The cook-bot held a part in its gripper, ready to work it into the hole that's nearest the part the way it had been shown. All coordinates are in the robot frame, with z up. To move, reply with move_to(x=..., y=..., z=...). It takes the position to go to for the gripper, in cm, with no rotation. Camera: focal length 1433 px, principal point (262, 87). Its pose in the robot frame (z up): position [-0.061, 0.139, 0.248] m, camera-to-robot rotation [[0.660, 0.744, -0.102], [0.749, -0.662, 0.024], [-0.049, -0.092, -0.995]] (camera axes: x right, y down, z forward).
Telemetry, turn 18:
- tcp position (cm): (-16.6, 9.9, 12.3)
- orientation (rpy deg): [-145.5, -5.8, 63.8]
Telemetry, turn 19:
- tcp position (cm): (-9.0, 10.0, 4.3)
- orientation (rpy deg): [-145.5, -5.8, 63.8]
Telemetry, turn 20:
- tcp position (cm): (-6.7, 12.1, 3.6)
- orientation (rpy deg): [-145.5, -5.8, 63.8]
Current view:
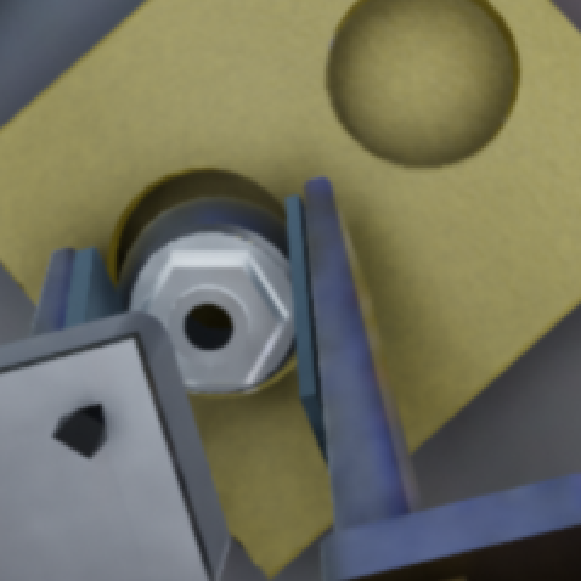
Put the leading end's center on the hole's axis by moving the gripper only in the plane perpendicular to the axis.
move_to(x=-7.2, y=12.1, z=3.6)
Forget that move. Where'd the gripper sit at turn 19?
(-9.0, 10.0, 4.3)
